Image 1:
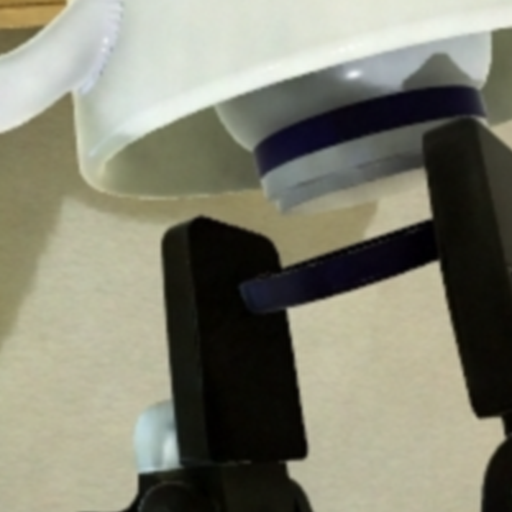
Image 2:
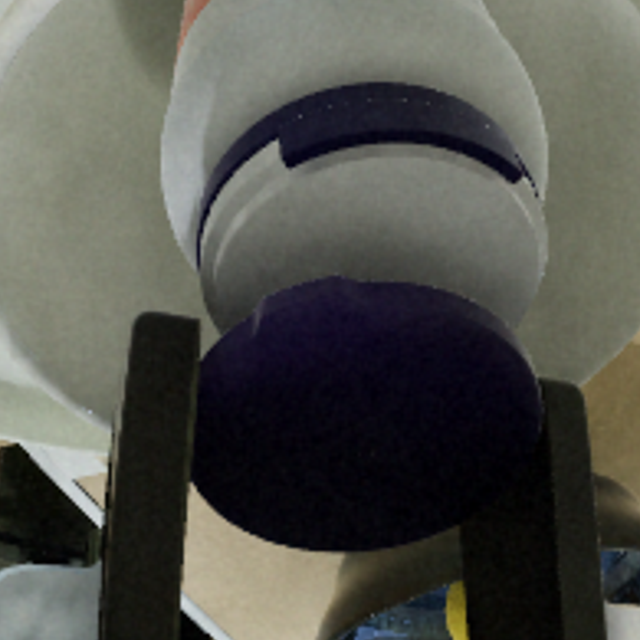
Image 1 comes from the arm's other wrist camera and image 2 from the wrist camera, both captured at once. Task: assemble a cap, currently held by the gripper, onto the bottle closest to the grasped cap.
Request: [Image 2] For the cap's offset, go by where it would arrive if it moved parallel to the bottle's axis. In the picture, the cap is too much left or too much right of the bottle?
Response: Too much left
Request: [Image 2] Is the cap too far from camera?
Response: Yes
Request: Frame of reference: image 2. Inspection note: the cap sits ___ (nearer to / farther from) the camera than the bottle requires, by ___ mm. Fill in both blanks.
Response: Farther from, 9.9 mm
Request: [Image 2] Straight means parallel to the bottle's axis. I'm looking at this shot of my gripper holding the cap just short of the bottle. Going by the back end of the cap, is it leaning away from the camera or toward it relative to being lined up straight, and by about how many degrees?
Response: Toward the camera, 5°
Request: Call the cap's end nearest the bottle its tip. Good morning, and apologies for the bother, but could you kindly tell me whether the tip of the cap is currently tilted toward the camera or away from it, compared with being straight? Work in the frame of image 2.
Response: Away
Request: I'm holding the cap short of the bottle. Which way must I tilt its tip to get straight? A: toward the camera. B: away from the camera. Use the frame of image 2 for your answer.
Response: A
